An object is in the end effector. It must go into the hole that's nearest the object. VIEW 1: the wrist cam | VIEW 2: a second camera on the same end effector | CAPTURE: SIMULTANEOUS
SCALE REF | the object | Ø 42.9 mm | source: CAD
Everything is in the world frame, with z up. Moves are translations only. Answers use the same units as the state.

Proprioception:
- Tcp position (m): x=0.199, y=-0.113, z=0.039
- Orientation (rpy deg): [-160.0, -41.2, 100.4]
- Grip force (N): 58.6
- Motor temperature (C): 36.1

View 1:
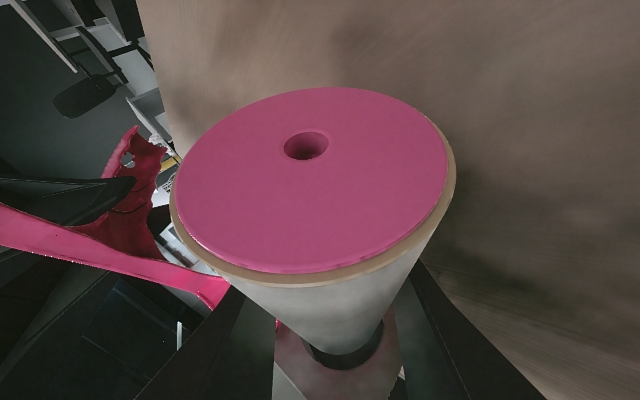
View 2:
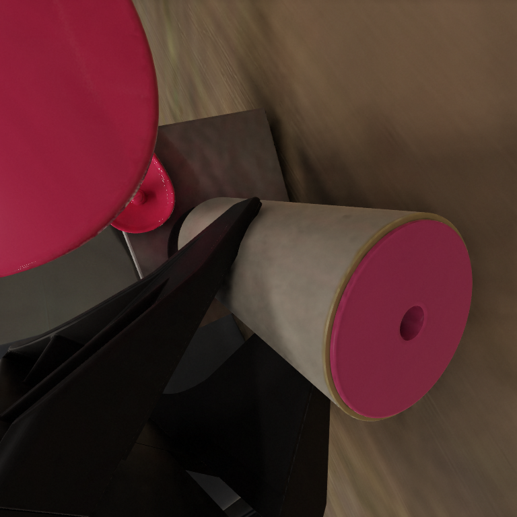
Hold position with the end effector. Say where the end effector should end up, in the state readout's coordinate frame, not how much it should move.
x=0.199, y=-0.113, z=0.039
